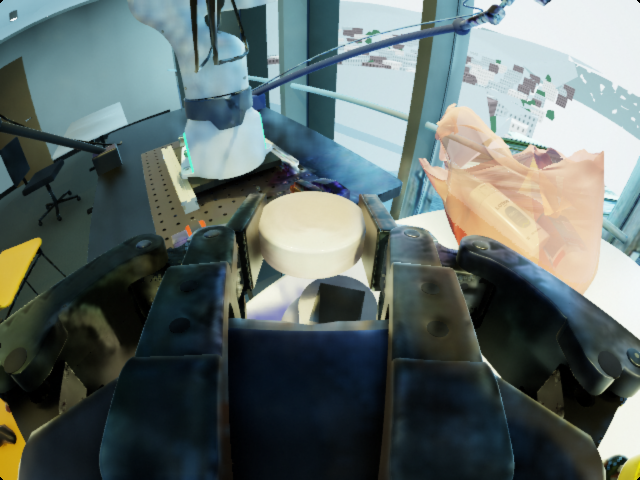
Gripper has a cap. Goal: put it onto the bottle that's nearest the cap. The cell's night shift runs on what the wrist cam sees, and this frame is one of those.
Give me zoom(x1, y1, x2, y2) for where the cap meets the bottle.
zoom(200, 190, 390, 380)
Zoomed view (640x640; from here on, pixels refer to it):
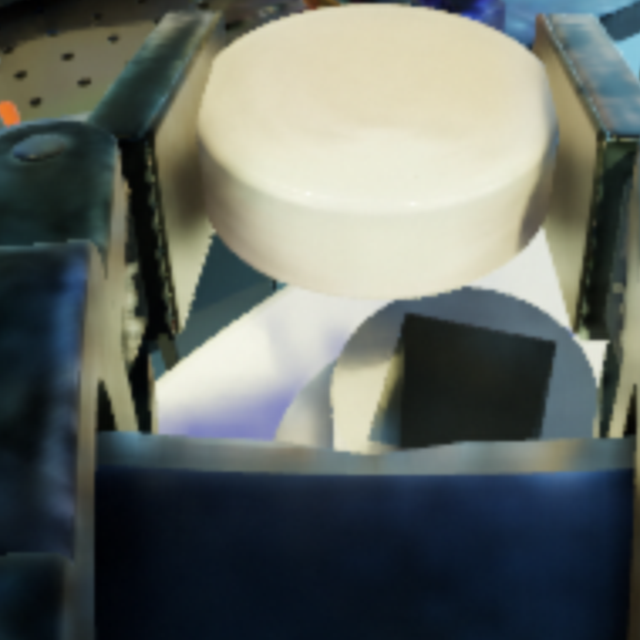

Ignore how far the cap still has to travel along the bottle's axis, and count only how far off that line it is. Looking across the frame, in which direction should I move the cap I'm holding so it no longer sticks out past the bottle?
To the right.

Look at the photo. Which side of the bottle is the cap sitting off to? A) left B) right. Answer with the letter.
A

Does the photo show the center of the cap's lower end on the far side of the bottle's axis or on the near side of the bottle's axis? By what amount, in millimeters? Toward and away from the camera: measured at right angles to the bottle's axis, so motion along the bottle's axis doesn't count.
9.6 mm to the far side

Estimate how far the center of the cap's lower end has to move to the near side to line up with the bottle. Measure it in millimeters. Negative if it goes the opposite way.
9.6

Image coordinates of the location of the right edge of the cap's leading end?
(551, 188)

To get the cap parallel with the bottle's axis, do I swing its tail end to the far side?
no

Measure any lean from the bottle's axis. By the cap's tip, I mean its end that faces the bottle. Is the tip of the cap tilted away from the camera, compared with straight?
No

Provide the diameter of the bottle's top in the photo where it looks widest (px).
266

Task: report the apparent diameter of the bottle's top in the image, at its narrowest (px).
219

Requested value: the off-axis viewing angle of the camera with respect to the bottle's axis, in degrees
34

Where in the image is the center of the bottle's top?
(466, 389)

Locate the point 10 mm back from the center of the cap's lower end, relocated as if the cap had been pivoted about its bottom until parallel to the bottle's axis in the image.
(377, 109)

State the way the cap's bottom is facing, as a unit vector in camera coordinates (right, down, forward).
[-0.03, 0.79, 0.61]

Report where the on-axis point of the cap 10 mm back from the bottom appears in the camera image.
(377, 104)

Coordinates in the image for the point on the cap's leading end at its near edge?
(358, 303)

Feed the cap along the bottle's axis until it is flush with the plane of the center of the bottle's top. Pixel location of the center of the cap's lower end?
(375, 323)

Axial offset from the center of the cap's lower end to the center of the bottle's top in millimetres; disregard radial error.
27.5 mm

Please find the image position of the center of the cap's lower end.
(376, 177)

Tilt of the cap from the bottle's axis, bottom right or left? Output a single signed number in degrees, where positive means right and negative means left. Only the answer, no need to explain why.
1

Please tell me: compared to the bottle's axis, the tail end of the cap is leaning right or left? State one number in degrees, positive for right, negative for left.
-1

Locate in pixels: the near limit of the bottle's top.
(461, 510)
